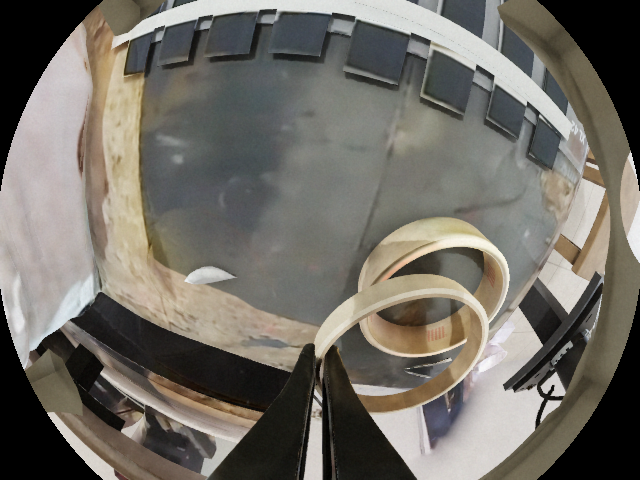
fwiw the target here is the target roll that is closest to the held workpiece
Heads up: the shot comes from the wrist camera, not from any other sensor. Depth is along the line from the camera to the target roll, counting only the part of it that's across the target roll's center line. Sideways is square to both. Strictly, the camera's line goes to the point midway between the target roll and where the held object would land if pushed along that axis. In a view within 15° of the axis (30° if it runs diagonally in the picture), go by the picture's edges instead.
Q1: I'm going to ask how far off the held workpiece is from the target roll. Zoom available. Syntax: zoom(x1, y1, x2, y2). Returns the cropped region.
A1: zoom(170, 110, 540, 480)
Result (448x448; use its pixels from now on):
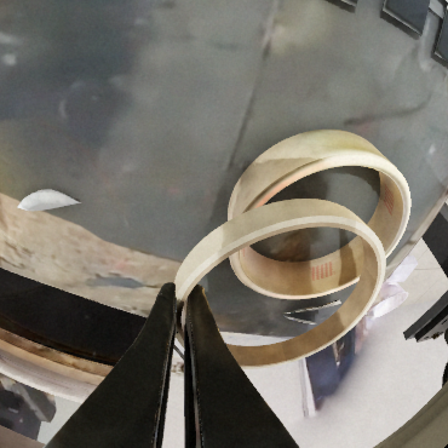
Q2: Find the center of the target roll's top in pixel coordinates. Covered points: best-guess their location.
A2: [327, 244]
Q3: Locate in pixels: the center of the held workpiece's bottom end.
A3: [279, 292]
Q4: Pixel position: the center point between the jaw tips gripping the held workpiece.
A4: [182, 293]
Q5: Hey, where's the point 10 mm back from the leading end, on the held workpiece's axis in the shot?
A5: [285, 310]
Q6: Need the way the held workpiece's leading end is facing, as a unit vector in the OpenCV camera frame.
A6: [0.03, -0.29, 0.96]
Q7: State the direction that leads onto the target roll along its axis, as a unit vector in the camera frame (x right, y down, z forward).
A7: [0.11, -0.46, 0.88]
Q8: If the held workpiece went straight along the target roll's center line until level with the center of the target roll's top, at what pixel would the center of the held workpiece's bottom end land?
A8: [273, 259]
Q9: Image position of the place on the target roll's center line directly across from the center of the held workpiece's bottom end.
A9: [339, 276]
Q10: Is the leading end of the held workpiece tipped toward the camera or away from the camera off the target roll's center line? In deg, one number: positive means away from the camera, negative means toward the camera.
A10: 7
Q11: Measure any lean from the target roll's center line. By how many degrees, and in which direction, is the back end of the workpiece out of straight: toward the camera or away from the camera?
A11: 7°, toward the camera
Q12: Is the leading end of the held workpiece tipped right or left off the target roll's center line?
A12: left
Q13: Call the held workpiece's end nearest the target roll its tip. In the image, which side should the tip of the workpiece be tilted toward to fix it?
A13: Right
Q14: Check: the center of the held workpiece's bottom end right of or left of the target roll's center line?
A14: left
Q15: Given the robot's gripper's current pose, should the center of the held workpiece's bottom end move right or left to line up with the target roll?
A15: right
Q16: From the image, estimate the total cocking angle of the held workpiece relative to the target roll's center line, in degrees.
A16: 12
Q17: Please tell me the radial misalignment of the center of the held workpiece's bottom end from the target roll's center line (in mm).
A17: 25.6
